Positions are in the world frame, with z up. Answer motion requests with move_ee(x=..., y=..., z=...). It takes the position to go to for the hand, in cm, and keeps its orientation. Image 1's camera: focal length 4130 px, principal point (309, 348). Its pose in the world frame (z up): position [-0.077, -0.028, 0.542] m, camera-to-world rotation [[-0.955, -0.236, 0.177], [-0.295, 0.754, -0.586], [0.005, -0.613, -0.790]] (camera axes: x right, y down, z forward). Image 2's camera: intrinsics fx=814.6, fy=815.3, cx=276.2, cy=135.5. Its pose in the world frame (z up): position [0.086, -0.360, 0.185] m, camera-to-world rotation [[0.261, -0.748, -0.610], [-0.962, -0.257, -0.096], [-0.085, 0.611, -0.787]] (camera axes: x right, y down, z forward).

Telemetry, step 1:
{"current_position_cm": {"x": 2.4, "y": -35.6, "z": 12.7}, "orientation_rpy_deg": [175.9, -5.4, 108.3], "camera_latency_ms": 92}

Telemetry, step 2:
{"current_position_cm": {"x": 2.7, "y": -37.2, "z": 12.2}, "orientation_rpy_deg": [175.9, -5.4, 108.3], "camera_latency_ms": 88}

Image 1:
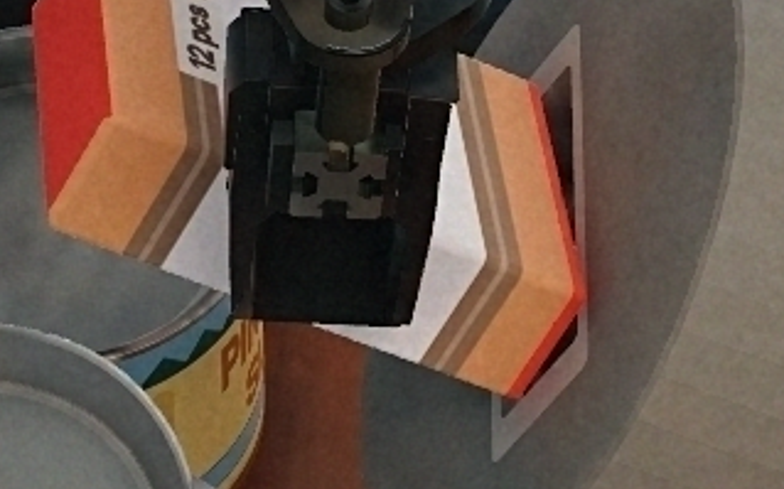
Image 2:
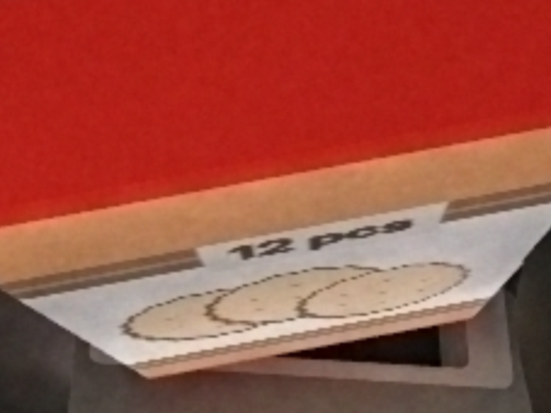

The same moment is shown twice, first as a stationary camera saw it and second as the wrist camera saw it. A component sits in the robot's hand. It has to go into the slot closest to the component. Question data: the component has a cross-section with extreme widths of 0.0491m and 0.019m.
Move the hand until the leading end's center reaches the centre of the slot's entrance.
move_ee(x=2.6, y=-37.2, z=12.2)
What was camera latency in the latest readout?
88 ms
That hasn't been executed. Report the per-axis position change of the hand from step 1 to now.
{"x": 0.3, "y": -1.6, "z": -0.5}
